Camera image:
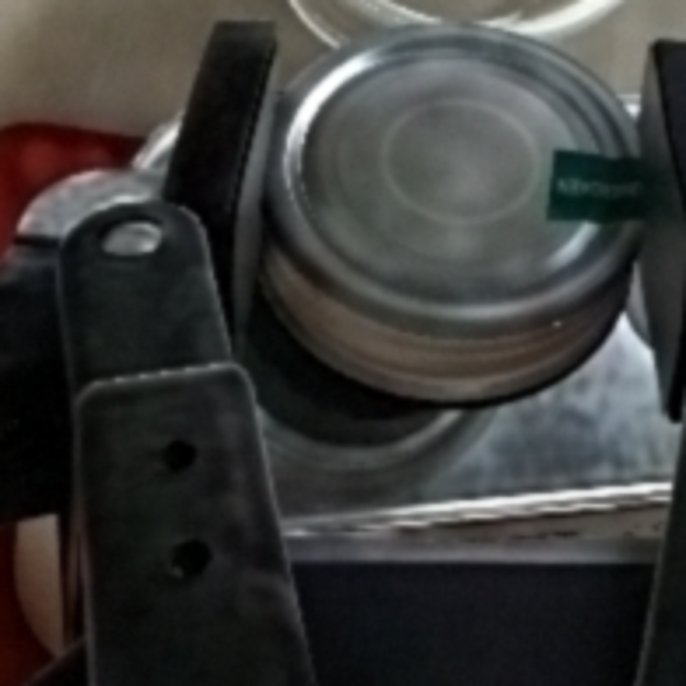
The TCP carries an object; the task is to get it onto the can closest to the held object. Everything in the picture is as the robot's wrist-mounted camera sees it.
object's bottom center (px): (446, 238)
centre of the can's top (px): (377, 270)
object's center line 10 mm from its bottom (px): (457, 177)
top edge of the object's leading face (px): (453, 97)
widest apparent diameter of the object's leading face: 384 px
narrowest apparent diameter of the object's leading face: 312 px
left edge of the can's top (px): (234, 249)
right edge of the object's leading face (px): (632, 243)
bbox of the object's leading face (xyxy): [249, 96, 633, 410]
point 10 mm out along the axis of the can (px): (397, 244)
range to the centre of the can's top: 23.8 cm
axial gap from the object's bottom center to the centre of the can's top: 40.8 mm
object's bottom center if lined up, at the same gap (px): (470, 151)
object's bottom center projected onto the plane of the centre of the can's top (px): (352, 349)
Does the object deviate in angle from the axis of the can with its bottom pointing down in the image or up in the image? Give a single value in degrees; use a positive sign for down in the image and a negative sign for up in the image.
+19
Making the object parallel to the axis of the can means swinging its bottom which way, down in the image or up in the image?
up
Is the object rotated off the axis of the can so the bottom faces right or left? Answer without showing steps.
right
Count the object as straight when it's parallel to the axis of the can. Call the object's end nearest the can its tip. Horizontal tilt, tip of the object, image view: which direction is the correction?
Left
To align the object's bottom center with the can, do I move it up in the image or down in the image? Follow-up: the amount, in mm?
up, 10.6 mm
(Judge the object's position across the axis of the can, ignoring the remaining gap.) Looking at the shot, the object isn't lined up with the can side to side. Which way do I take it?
Right
